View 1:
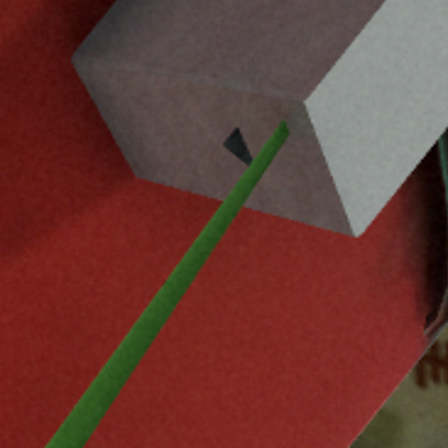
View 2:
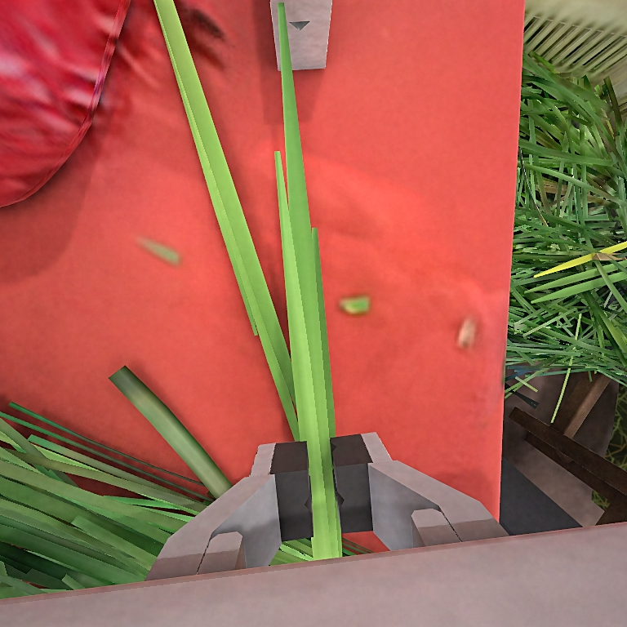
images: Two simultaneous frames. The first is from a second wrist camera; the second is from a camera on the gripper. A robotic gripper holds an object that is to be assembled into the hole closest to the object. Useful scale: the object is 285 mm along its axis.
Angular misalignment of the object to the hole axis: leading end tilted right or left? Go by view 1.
left

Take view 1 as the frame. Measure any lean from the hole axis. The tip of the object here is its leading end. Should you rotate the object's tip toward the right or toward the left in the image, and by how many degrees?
Toward the right, 3.5°

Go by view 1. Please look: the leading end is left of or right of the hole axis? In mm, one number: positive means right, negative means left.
2

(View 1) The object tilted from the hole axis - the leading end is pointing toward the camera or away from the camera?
away

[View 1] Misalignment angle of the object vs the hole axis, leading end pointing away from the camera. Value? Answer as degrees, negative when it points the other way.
3.4

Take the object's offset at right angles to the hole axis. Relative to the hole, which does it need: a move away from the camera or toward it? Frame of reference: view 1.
away

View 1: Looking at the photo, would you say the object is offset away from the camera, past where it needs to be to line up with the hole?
No
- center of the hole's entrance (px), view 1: (235, 147)
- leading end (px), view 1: (284, 125)
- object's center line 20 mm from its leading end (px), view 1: (153, 312)
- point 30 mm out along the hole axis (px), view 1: (35, 397)
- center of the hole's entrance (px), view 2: (299, 26)
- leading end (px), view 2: (280, 3)
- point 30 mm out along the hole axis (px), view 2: (307, 128)
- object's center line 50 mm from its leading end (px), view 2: (295, 181)
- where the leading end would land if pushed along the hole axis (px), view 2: (280, 1)
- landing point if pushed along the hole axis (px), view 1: (288, 121)

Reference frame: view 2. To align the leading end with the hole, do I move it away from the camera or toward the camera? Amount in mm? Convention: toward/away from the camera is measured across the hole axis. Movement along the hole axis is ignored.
away, 8 mm
